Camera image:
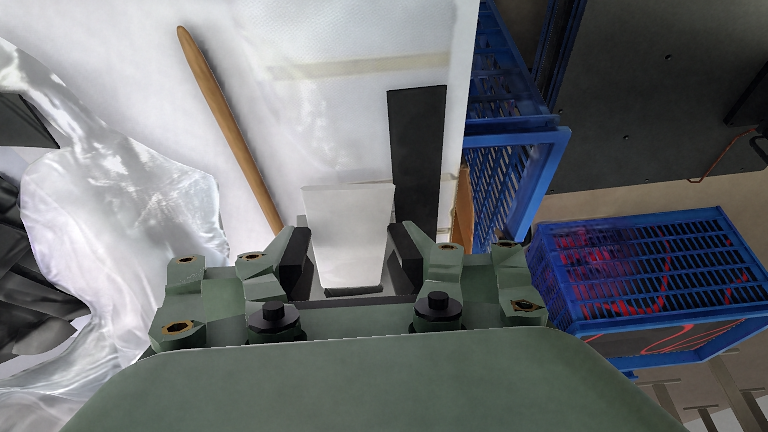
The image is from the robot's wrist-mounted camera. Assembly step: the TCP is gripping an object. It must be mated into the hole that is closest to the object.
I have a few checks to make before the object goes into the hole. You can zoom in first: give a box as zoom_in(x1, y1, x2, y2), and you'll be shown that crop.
zoom_in(250, 150, 410, 310)
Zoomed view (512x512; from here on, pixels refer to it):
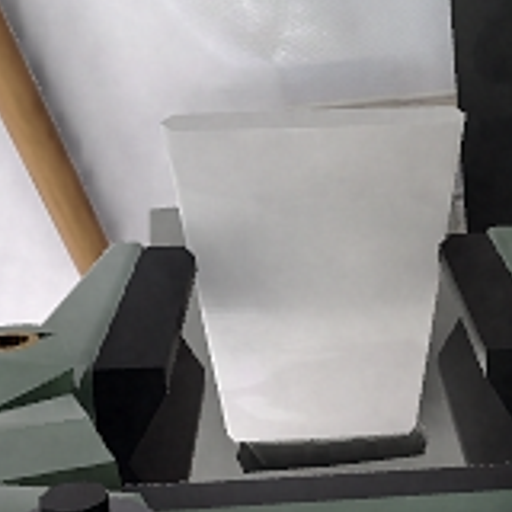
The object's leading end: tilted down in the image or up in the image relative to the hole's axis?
down
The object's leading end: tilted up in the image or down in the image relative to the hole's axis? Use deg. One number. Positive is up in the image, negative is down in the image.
-5.5
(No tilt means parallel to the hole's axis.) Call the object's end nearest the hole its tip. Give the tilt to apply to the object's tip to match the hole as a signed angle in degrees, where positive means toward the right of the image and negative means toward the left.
+6.7°
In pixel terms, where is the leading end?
[322, 430]
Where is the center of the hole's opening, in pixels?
[332, 448]
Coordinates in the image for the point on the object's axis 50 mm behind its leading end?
[319, 326]
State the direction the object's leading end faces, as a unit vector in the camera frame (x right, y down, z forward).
[-0.06, 0.48, 0.88]
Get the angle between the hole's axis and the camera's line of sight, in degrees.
14.6 degrees
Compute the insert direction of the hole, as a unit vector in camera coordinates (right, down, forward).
[0.05, 0.39, 0.92]
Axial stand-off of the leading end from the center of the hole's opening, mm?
Can't tell exactly from nearly end-on: probably 0 to 27 mm. A look from the side would settle it.
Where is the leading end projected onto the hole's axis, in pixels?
[329, 442]
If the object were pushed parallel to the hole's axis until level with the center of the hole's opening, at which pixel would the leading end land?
[325, 436]
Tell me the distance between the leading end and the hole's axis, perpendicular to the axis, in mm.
2.7 mm
